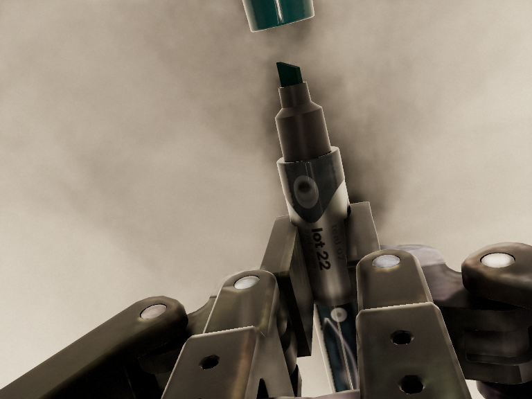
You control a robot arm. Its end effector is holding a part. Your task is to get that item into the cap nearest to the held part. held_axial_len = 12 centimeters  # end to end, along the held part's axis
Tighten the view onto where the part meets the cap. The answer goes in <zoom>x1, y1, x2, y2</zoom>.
<zoom>160, 10, 360, 210</zoom>
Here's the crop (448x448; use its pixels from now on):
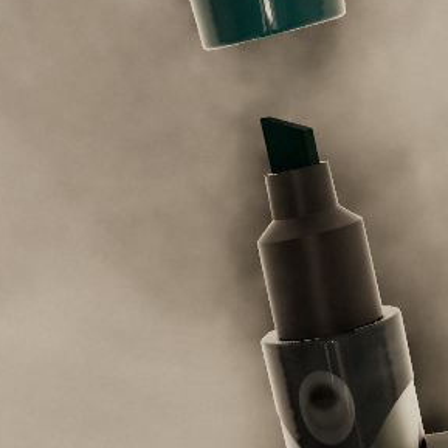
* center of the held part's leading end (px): [277, 114]
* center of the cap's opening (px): [274, 33]
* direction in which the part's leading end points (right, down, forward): [-0.23, -0.94, -0.24]
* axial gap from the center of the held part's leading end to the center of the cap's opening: 8.2 mm
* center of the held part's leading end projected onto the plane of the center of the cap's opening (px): [260, 37]
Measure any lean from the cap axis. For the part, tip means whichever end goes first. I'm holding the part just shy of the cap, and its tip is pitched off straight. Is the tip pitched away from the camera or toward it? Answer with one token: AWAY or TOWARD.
AWAY
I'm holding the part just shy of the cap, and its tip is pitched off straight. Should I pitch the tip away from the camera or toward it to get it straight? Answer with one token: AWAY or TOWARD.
TOWARD
